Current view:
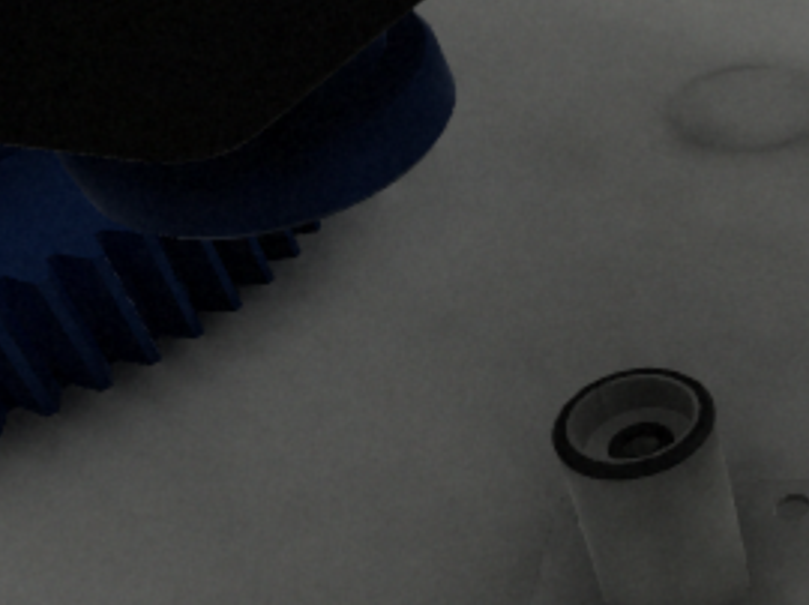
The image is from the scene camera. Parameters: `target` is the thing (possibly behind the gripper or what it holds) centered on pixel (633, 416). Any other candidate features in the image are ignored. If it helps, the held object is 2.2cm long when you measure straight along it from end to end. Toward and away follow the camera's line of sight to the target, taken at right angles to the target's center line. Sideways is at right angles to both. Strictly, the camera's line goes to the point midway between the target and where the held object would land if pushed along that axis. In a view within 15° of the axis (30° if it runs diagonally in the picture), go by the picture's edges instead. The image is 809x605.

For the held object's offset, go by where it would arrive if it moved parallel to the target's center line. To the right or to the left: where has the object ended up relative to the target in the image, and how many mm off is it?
To the left, 10.4 mm
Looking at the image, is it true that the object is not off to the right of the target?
Yes
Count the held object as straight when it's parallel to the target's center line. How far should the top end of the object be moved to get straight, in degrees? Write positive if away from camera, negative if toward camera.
+2°
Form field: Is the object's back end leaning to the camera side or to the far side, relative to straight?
The back end leans 2° to the camera side.
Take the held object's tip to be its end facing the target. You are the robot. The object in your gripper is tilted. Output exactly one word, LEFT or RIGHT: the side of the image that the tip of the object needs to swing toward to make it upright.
LEFT
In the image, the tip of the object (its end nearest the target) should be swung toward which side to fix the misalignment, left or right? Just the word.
left
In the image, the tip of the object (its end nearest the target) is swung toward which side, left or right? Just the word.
right
